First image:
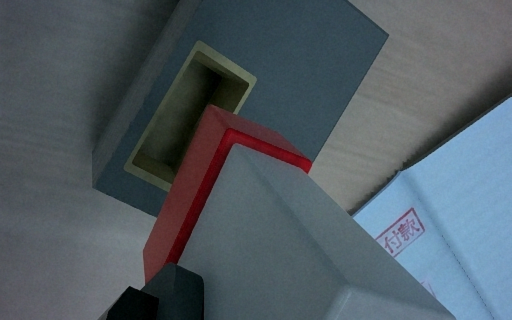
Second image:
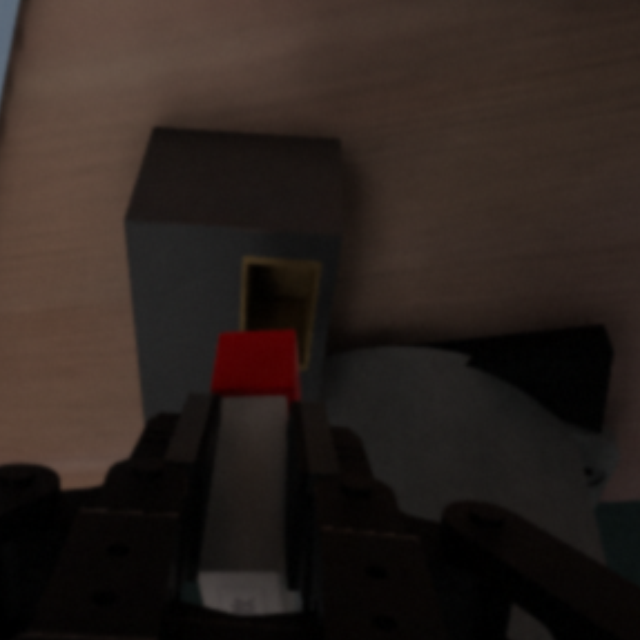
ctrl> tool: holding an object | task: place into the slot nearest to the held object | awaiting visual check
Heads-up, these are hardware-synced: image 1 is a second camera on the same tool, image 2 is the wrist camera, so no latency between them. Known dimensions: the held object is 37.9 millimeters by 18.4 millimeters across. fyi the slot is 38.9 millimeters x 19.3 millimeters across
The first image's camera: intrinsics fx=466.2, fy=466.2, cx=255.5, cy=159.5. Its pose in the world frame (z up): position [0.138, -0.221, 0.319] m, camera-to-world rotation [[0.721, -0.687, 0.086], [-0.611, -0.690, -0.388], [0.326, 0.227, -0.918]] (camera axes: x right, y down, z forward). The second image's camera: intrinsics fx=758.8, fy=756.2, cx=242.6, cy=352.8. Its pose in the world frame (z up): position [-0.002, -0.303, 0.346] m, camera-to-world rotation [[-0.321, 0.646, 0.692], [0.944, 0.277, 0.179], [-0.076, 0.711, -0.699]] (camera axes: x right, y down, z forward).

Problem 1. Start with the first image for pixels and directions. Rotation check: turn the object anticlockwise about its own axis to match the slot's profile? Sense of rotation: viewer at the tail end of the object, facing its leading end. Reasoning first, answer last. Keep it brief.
Across its leading end, its midline runs from [178, 262] to [245, 118]
Matched to the slot, that would run from [167, 258] to [255, 123]
So it's rolled about 8° anticlockwise
Final answer: No

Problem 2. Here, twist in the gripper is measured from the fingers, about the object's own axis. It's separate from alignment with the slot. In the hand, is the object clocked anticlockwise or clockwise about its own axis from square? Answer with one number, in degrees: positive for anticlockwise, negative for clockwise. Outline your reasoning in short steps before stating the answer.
Across its leading end, its midline runs from [178, 262] to [245, 118]
Square in the fingers, that would run from [166, 258] to [256, 123]
So it's rolled about 9° anticlockwise
Final answer: +9

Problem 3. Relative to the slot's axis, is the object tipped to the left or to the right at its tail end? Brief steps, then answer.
Leading end at [210, 192]
30 mm back along its center line: [241, 260]
If it were straight, that would be at [252, 244]
The difference has a component of 10.9 px to the left
At about 5.64 px/mm, that's 10.9 / 5.64 = 1.9 mm
Its tail end leans asin(1.9 / 30) = 4° that way, so its leading end points to the right
Final answer: Left

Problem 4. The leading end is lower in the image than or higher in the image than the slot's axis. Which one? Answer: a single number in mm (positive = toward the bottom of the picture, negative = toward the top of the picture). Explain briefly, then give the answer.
Leading end at [210, 192], slot at [191, 122]
Gap along the axis ≈ 38.4 mm
Pushed straight in, it lands at [180, 156]
Its miss has a component of 32.4 px toward the bottom of the picture
Scale that way ≈ 3.24 px/mm
Offset = 32.4 / 3.24 = 10.0 mm
Final answer: +10.0

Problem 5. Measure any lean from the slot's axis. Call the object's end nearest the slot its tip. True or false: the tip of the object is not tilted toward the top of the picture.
False

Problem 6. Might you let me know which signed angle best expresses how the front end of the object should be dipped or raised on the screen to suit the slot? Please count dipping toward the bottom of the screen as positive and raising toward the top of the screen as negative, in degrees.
+5°
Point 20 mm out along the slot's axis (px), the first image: [207, 134]
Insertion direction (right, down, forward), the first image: [-0.33, -0.23, 0.92]
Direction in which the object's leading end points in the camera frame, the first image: [-0.26, -0.32, 0.91]
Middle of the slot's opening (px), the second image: [277, 317]
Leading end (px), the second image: [264, 389]
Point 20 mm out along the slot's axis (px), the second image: [274, 365]
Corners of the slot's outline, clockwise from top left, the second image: [246, 263], [316, 268], [304, 364], [242, 360]
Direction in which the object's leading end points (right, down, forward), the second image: [0.07, -0.63, 0.78]
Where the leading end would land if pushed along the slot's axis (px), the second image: [271, 290]

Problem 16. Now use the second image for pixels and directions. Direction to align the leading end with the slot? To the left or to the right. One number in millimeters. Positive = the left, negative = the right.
-2.2

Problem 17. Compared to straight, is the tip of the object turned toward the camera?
No

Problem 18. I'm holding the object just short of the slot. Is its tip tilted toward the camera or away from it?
Away from the camera.

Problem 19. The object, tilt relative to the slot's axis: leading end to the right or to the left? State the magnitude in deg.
0 degrees
